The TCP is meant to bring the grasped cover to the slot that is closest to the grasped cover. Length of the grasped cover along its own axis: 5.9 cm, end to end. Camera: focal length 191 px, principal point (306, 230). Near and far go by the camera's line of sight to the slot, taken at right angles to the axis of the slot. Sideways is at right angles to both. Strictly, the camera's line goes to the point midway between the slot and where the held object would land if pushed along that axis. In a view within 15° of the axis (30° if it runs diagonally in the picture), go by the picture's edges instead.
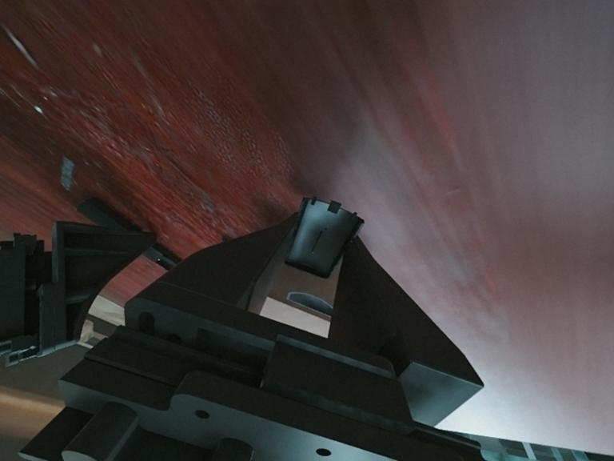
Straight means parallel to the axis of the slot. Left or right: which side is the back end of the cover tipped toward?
Left
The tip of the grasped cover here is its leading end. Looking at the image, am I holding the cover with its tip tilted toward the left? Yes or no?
No
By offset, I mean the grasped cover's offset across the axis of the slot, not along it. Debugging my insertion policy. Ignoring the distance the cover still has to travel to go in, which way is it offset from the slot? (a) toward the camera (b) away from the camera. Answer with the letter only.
b
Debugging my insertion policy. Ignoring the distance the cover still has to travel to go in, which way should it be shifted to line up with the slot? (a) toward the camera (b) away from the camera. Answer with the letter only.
a
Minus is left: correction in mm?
19.0 mm
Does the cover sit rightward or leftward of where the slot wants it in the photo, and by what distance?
Leftward, 19.0 mm
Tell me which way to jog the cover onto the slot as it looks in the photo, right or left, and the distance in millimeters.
Right, 19.0 millimeters
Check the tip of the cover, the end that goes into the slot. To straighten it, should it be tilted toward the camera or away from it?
Away from it
